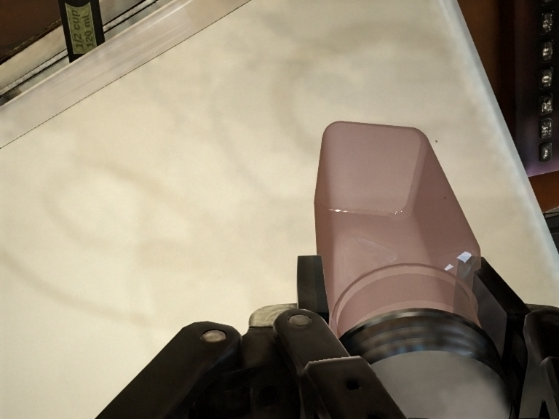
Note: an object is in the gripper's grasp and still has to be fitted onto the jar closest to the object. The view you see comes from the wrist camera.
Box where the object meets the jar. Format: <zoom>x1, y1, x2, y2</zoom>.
<zoom>249, 109, 559, 419</zoom>
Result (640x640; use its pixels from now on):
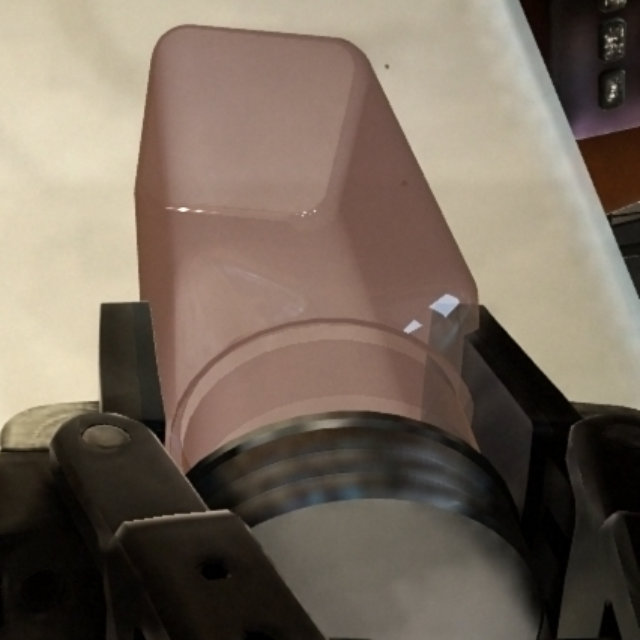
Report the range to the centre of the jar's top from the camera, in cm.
15.3 cm
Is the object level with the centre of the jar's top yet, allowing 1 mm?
no
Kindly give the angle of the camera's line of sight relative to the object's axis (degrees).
48
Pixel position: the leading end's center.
x=330, y=551
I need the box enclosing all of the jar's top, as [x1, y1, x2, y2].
[188, 397, 491, 616]
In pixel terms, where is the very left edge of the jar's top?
x=188, y=531
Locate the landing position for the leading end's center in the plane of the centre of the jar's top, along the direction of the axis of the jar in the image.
x=324, y=517
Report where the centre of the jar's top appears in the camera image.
x=338, y=513
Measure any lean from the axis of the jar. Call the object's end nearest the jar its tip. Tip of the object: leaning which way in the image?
Left
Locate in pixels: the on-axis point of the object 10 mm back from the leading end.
x=345, y=619
